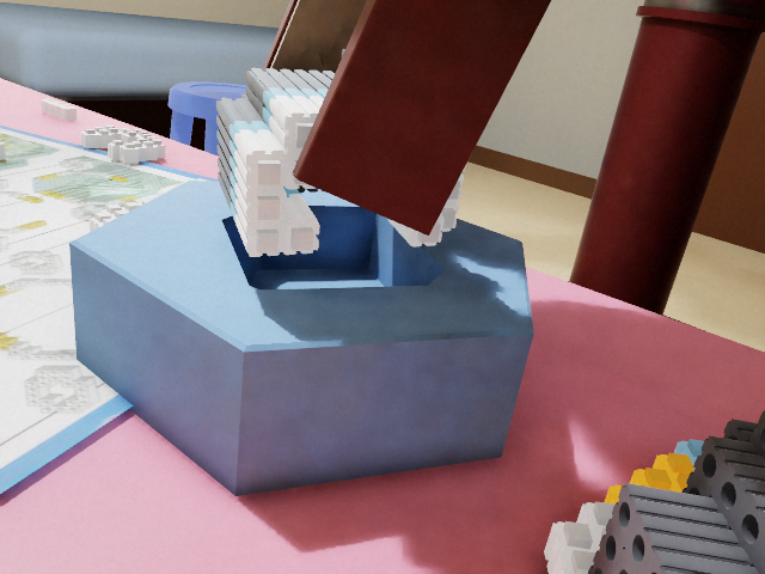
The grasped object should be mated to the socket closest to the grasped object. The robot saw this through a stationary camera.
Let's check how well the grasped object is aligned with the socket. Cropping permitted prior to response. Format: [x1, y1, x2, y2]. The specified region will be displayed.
[170, 0, 630, 460]
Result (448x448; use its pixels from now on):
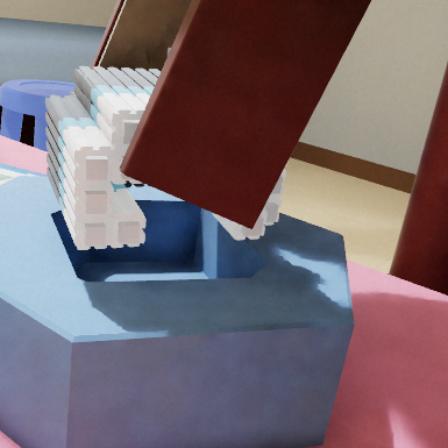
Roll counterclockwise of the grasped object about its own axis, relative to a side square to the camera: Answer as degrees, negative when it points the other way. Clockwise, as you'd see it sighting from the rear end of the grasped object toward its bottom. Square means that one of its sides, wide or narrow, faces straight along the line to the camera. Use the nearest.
17
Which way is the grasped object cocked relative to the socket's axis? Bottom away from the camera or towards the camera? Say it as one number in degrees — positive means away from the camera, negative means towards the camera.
4
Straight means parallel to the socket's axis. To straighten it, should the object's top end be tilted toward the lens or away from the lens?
Away from the lens, 4 degrees.
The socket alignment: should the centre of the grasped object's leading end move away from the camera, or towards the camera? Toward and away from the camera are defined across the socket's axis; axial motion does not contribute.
Away
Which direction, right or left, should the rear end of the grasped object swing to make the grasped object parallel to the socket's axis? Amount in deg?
2° right
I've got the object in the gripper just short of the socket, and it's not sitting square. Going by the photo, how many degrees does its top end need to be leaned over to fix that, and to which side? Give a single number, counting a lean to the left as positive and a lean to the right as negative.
-2°
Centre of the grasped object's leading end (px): [155, 197]
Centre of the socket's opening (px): [153, 233]
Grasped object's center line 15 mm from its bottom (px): [160, 125]
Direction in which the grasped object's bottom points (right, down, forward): [-0.10, 0.88, 0.47]
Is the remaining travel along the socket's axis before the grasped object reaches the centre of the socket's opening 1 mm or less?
No
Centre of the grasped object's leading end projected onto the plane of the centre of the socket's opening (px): [150, 245]
